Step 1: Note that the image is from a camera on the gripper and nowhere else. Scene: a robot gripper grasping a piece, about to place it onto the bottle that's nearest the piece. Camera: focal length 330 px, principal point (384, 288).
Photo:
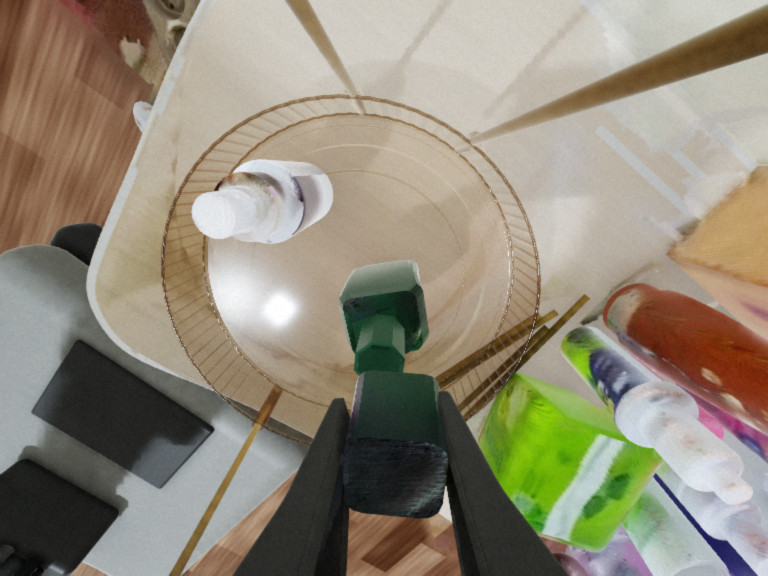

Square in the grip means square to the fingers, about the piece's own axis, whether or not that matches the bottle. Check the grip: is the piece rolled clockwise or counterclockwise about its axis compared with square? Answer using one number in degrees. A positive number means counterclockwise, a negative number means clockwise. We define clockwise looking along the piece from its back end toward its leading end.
-8.6
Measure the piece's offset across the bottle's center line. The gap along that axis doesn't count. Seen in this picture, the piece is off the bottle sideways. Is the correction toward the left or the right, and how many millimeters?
Toward the left, 7.9 mm
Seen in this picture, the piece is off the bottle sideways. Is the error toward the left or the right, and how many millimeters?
Toward the right, 7.9 mm
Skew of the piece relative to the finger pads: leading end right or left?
Right
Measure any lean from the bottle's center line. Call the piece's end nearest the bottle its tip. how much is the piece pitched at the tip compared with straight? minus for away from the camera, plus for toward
-4.0°
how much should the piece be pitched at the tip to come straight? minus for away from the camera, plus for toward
+4.0°
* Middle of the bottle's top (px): (379, 364)
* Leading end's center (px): (396, 407)
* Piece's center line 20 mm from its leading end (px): (395, 447)
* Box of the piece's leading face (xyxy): [354, 368, 441, 443]
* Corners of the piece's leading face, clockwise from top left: (356, 368), (441, 375), (433, 443), (354, 436)
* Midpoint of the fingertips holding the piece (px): (391, 403)
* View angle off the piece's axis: 35.7°
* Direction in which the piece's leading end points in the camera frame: [0.05, -0.27, 0.96]
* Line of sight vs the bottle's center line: 33.1°
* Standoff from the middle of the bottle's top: 28.2 mm
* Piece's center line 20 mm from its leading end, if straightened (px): (395, 450)
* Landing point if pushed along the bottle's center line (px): (396, 364)
